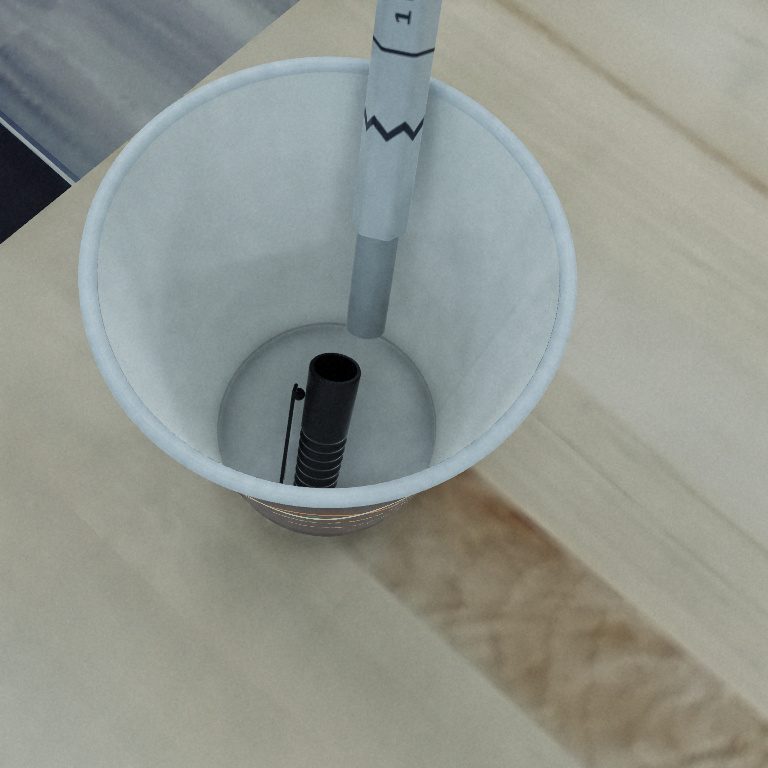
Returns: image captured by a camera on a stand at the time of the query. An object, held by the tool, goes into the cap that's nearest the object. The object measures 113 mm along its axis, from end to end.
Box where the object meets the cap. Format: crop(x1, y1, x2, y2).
crop(230, 200, 470, 440)
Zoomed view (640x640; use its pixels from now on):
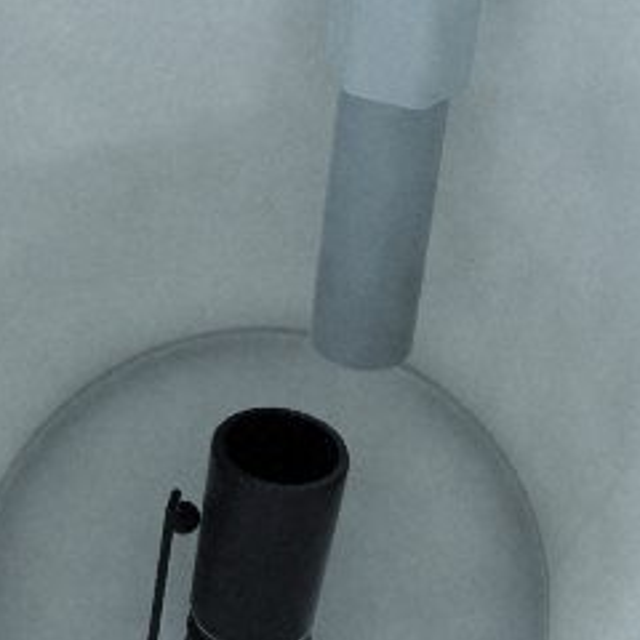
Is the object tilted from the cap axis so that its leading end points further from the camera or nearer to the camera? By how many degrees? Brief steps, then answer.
Leading end at (361, 337)
20 mm back along its center line: (388, 142)
If it were straight, that would be at (401, 134)
The difference has a component of 9.0 px nearer to the camera
At about 6.11 px/mm, that's 9.0 / 6.11 = 1.5 mm
Its tail end leans asin(1.5 / 20) = 4° that way, so its leading end points further from the camera
Answer: 4° further
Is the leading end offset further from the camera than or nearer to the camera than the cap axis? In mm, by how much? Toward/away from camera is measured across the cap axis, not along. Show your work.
Leading end at (361, 337), cap at (281, 448)
Gap along the axis ≈ 11.4 mm
Pushed straight in, it lands at (341, 443)
Its miss has a component of 15.6 px further from the camera
Scale that way ≈ 6.79 px/mm
Offset = 15.6 / 6.79 = 2.3 mm
Answer: 2.3 mm further
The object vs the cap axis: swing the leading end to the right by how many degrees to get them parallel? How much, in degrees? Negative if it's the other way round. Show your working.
Leading end at (361, 337)
20 mm back along its center line: (388, 142)
If it were straight, that would be at (401, 134)
The difference has a component of 11.9 px to the left
At about 12.49 px/mm, that's 11.9 / 12.49 = 1.0 mm
Its tail end leans asin(1.0 / 20) = 3° that way, so its leading end points to the right
Answer: -3
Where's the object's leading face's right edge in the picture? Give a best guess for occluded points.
(413, 345)
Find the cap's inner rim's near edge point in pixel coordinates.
(274, 483)
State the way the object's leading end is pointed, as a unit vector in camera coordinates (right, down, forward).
[-0.12, 0.74, 0.66]
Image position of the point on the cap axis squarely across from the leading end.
(300, 341)
